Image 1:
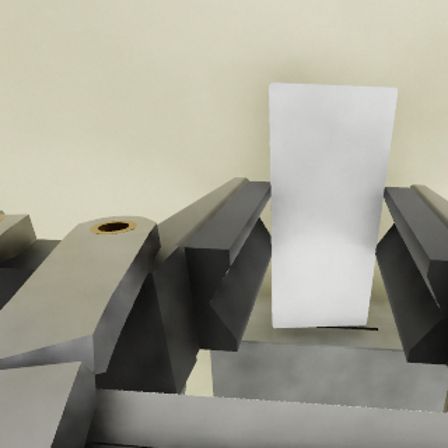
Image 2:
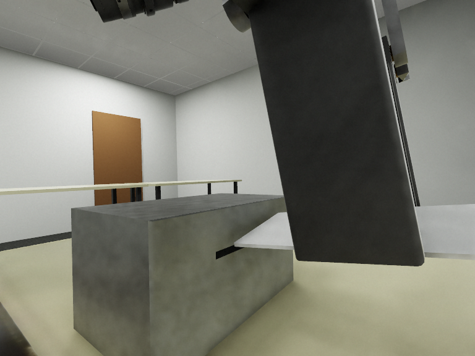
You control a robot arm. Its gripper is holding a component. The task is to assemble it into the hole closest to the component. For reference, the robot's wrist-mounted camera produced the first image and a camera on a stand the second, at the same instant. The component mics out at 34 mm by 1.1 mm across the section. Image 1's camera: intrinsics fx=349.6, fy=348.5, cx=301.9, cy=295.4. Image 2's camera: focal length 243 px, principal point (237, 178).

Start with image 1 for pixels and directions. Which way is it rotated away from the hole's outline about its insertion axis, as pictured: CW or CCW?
CCW
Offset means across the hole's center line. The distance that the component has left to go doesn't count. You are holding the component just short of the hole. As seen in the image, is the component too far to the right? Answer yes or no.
No
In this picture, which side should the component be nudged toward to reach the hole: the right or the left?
It should be nudged toward the right.
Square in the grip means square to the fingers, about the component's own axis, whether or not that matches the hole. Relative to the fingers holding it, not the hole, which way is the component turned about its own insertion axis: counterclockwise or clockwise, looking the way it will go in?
Counterclockwise
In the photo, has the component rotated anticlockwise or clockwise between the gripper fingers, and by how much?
It has rotated 10° anticlockwise between the fingers.
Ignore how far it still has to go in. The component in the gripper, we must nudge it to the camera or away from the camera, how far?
Away from the camera, 6 mm.
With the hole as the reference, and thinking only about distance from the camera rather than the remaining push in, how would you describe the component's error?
Closer to the camera than the target
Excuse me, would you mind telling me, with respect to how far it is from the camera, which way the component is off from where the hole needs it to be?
Too near the camera
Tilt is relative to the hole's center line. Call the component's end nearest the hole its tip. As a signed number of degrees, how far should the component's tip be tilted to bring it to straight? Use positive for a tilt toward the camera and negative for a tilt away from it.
+7°
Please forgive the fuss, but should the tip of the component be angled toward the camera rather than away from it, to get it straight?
Yes
